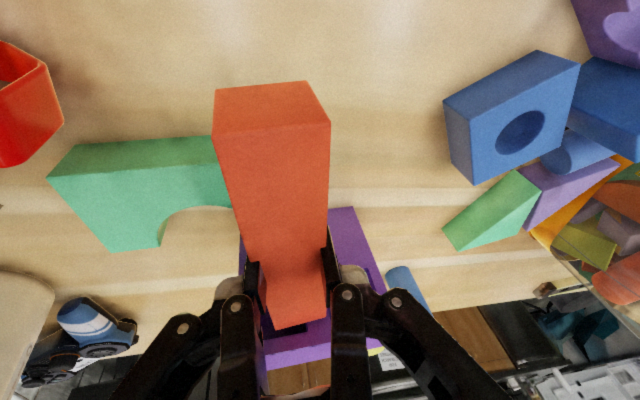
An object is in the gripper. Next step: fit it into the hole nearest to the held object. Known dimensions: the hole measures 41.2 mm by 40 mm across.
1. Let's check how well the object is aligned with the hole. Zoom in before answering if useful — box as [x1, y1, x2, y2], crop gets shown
[190, 110, 480, 400]
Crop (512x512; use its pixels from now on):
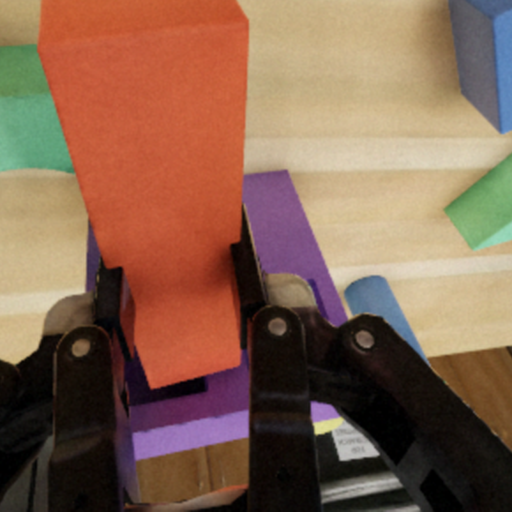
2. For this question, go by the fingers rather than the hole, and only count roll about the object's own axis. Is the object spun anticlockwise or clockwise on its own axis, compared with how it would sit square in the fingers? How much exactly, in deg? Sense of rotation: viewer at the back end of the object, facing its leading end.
anticlockwise, 7°
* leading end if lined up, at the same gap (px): (153, 347)
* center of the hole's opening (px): (154, 349)
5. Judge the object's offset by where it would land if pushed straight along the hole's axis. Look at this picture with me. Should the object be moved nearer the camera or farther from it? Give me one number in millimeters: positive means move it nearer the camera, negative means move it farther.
+3.5 mm
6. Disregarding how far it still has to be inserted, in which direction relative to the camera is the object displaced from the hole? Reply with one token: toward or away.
away
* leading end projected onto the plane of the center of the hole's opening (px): (188, 334)
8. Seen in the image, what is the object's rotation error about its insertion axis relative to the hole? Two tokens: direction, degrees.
anticlockwise 3
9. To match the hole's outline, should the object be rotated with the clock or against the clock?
with
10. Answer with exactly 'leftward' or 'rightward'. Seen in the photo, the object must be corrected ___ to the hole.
leftward
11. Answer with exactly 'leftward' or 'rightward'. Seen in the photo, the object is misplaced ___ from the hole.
rightward
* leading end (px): (188, 333)
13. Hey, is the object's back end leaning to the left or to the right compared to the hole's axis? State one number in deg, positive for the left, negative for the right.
2
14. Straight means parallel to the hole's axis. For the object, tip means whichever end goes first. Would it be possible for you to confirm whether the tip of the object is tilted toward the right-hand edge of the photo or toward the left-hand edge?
It is tilted toward the right-hand edge.
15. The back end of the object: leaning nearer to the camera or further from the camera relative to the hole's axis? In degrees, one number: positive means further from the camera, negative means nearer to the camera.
-1
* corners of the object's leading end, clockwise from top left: (139, 302), (219, 284), (242, 366), (150, 391)
